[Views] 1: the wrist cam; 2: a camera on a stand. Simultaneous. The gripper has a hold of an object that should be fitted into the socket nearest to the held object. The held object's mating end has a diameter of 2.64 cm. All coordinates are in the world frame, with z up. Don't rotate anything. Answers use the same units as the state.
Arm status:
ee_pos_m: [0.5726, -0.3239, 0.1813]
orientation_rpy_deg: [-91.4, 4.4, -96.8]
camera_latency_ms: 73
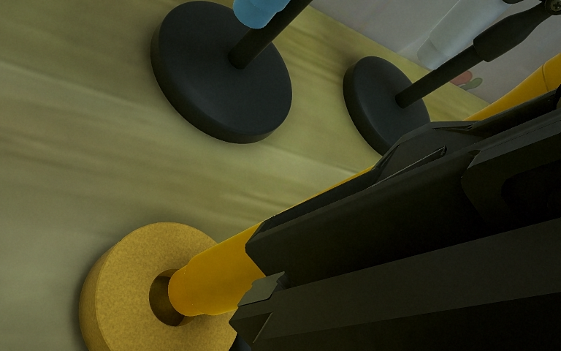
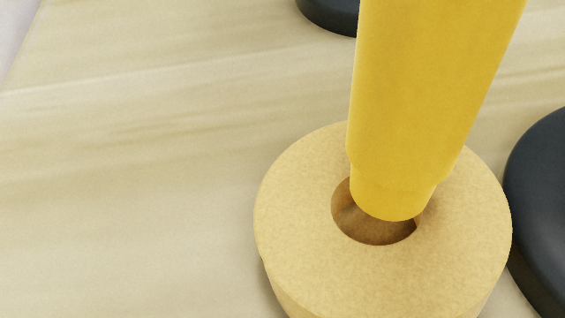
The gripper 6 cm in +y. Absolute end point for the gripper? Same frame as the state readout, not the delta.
[0.5726, -0.2639, 0.1813]

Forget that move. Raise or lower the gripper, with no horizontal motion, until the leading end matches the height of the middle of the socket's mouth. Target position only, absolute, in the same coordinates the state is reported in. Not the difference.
[0.5726, -0.3239, 0.1765]

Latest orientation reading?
[-91.4, 4.4, -96.8]
